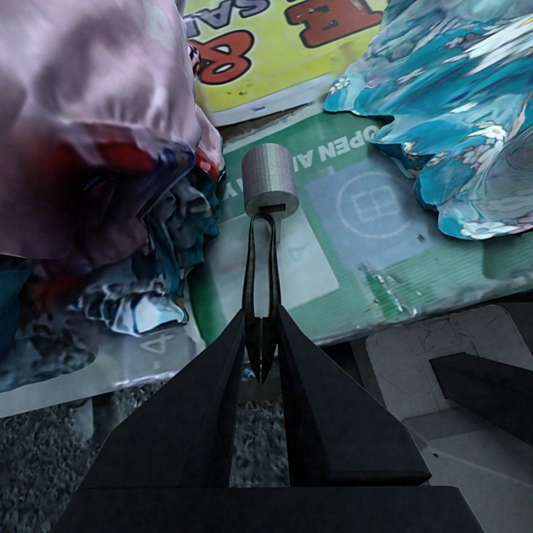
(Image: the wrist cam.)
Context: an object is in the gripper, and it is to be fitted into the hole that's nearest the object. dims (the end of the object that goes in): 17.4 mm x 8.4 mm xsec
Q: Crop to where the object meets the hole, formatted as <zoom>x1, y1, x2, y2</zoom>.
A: <zoom>190, 160, 320, 290</zoom>
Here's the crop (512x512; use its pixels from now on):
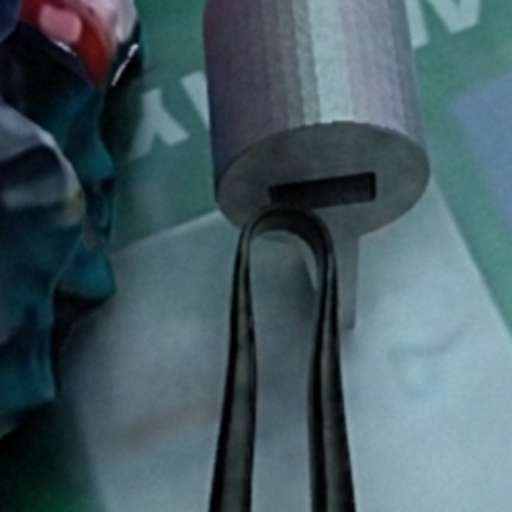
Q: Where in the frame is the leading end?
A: (284, 212)
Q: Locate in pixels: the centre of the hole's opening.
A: (323, 193)
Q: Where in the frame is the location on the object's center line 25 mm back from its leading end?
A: (283, 347)
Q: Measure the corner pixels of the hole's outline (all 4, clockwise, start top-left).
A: (266, 186), (376, 170), (376, 200), (274, 214)
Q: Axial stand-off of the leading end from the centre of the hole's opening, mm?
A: 1.9 mm
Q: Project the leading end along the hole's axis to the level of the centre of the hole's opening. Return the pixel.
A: (283, 202)
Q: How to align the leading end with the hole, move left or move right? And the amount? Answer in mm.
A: 7.1 mm right
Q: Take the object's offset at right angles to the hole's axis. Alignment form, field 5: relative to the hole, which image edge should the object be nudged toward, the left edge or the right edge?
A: Right edge
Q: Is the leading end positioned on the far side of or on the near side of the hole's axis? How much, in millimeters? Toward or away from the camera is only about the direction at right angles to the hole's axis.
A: 1.5 mm to the far side
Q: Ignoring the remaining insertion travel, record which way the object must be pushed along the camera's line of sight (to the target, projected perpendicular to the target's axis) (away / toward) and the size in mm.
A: Toward, 1.5 mm
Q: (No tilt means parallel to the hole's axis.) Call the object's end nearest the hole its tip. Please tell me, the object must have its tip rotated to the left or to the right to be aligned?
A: To the left.
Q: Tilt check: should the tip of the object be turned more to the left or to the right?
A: left
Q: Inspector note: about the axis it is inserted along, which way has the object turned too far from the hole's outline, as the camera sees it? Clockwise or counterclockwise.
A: clockwise
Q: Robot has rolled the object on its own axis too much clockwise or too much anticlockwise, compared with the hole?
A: clockwise
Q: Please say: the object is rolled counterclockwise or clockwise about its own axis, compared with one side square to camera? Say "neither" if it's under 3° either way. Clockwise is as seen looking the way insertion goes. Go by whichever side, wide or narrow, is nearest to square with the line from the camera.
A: clockwise
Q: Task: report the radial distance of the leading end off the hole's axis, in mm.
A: 7.3
